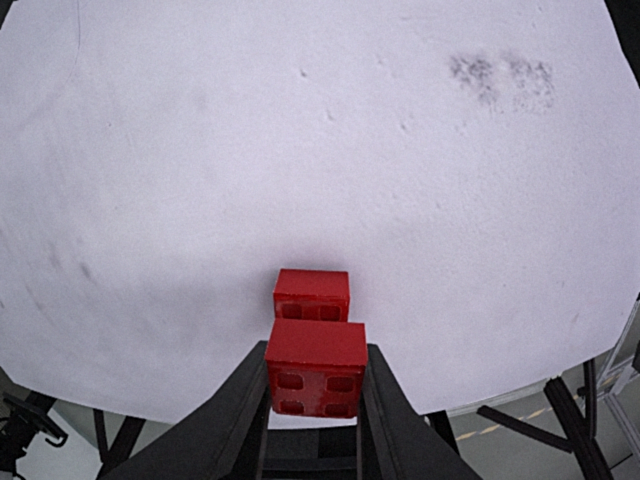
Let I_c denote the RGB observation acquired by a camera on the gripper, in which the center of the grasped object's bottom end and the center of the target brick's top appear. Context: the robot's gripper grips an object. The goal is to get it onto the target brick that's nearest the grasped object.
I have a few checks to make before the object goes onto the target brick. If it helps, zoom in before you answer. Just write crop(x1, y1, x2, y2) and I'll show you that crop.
crop(230, 250, 410, 430)
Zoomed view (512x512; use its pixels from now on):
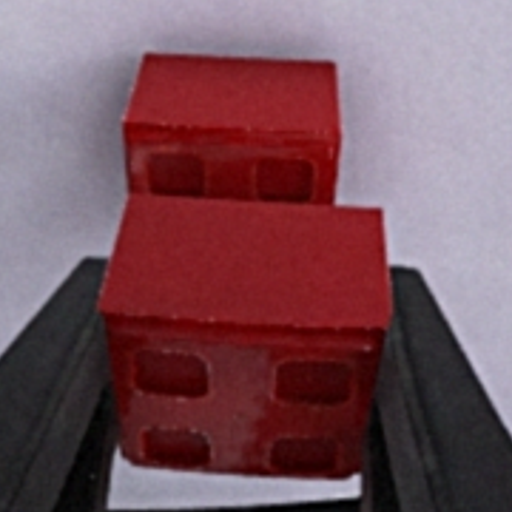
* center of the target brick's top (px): [229, 218]
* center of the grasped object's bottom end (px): [252, 287]
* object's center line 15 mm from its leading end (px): [244, 378]
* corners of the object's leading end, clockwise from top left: [126, 191], [384, 206], [358, 362], [142, 349]
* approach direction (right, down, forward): [0.04, -0.43, 0.90]
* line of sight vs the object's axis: 48 deg

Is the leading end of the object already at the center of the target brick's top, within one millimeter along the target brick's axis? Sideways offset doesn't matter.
no
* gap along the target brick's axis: 16.5 mm
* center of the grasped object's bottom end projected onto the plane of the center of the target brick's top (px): [257, 205]
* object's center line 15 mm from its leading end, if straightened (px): [246, 377]

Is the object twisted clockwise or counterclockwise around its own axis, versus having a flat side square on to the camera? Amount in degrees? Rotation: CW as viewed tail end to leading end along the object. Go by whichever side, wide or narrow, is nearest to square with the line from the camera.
2 deg counterclockwise

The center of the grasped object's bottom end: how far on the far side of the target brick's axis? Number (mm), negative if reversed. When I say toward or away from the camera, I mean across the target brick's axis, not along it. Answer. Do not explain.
-3.2

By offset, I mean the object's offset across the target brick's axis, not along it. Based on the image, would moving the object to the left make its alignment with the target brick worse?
No

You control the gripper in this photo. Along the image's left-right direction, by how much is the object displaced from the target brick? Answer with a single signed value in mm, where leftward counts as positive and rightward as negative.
-3.9 mm
